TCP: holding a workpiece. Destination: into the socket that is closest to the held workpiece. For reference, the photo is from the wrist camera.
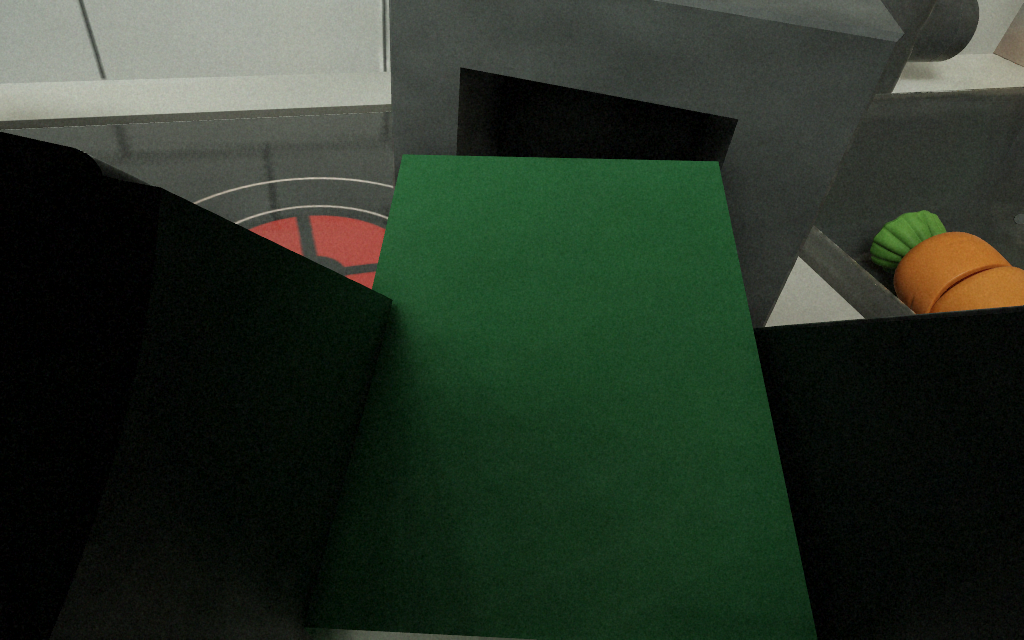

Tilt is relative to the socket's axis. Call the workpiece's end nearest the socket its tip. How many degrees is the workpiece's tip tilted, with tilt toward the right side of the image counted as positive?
-12°

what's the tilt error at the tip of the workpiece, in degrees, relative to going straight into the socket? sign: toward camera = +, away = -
+11°

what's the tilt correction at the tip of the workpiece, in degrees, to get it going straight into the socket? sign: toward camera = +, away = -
-11°

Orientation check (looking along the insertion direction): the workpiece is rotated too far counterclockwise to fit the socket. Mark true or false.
True
